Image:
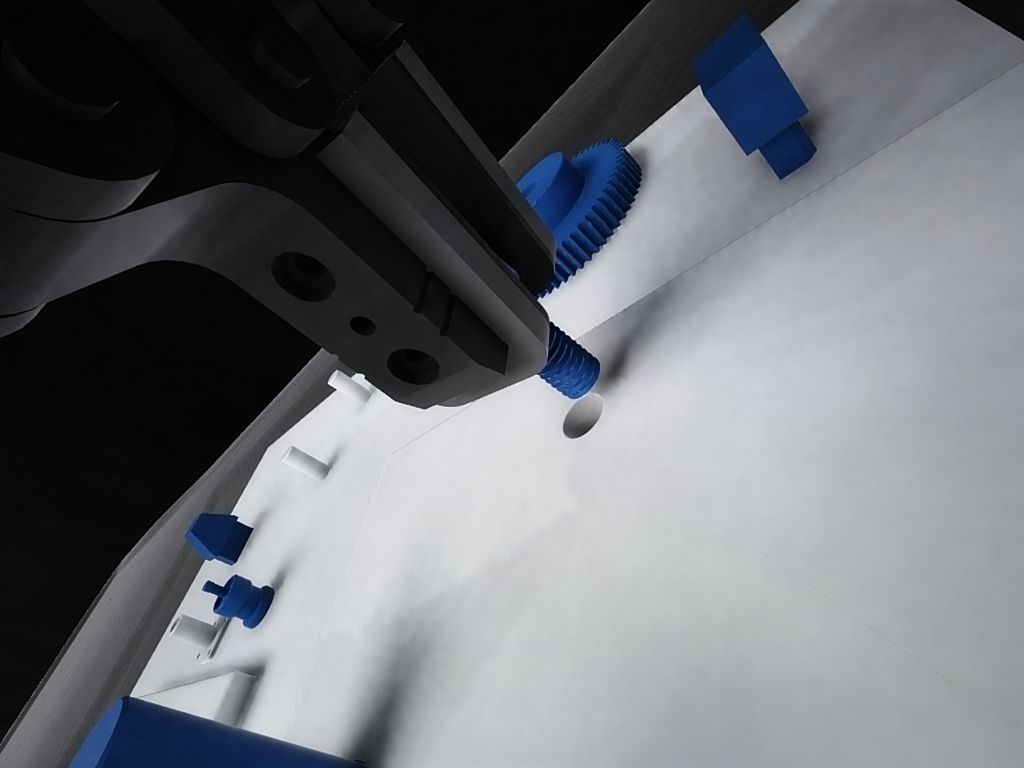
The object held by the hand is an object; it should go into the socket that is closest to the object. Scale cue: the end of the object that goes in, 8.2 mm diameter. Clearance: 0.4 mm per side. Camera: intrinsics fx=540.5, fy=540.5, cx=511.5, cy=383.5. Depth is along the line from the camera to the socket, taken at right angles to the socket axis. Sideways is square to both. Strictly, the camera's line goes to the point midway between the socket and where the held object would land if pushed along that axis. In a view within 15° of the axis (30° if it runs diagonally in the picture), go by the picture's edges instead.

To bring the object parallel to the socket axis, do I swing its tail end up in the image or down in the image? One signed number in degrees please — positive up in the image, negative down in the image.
+2

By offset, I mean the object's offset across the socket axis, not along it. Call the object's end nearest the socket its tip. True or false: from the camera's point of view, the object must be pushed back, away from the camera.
True

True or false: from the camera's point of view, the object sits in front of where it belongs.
True
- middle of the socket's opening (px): (582, 415)
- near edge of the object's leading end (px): (593, 386)
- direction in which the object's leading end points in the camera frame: [0.73, 0.53, 0.43]
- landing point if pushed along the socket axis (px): (602, 395)
